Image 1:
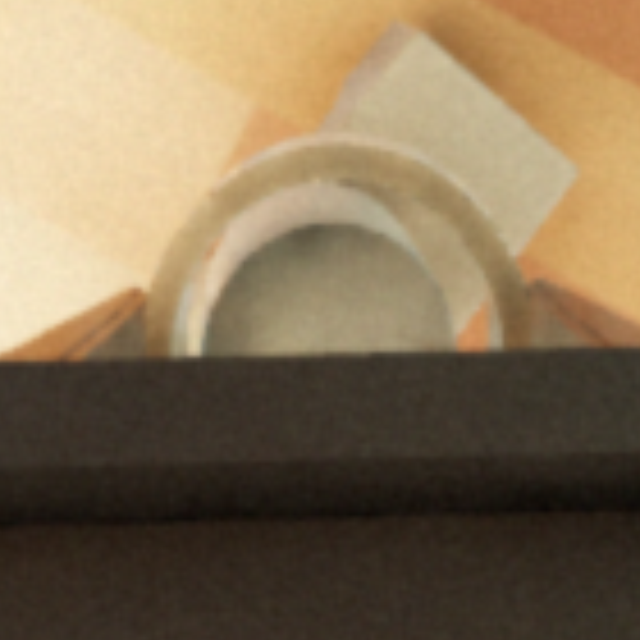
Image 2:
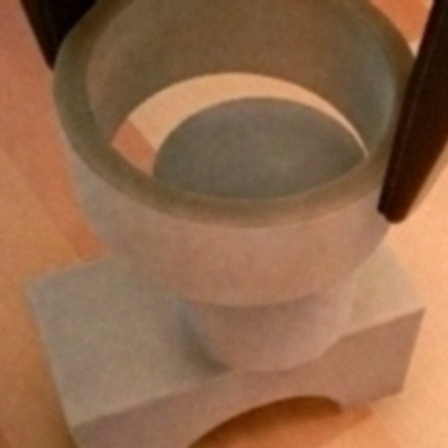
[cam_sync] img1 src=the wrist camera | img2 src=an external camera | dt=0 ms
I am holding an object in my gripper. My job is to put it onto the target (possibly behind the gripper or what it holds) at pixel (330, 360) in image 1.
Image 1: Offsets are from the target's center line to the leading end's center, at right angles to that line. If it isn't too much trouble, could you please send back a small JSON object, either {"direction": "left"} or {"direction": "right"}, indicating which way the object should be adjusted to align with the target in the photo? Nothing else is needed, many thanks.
{"direction": "left"}
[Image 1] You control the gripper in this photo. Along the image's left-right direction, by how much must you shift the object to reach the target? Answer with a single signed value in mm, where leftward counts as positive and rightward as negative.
+0.6 mm
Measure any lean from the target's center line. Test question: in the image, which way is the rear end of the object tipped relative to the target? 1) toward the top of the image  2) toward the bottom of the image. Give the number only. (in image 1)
1
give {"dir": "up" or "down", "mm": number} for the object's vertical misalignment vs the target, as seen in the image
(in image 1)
{"dir": "up", "mm": 4.4}
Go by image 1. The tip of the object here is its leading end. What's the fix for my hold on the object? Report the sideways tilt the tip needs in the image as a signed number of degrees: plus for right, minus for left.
-4°
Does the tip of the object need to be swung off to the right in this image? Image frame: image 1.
No.
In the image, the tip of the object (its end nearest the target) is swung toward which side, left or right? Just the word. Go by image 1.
right
